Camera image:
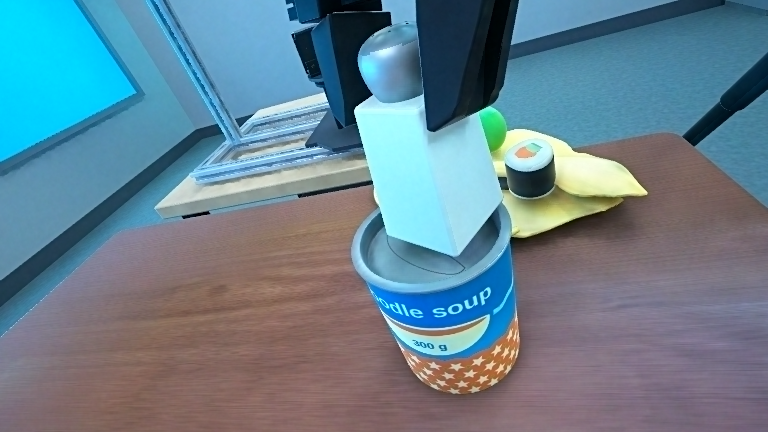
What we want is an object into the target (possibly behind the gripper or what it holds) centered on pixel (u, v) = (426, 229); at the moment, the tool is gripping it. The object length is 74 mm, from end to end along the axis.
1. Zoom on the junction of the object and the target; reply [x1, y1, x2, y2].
[260, 0, 630, 370]
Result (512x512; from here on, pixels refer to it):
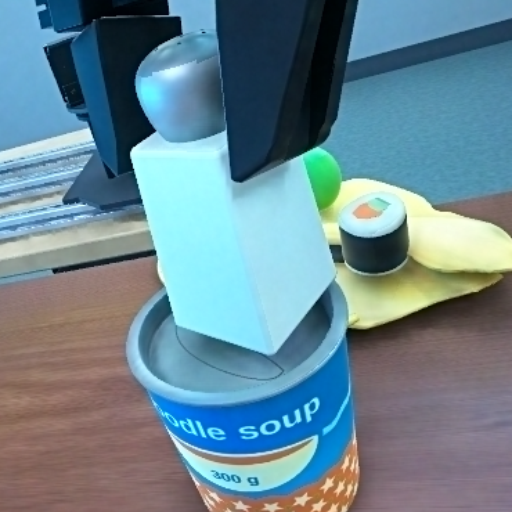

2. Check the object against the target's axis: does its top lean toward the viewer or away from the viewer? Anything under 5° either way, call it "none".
none

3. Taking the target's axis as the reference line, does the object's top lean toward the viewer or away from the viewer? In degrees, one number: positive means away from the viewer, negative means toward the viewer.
-1

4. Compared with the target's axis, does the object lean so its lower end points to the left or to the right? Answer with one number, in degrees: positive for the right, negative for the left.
1

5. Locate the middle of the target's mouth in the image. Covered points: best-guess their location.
[230, 317]

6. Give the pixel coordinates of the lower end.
[255, 301]

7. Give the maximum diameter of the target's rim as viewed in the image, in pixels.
199 px

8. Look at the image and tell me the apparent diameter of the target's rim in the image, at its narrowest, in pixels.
123 px

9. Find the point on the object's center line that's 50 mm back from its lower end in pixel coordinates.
[211, 142]

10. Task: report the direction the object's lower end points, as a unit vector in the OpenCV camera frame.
[0.31, 0.77, 0.56]

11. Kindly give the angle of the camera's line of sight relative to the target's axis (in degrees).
52°

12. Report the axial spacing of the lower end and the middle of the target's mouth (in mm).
2.3 mm

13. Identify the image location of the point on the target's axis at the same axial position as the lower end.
[229, 311]

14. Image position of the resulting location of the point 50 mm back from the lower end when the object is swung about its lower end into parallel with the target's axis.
[215, 140]

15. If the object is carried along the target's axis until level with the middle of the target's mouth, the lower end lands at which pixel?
[257, 307]
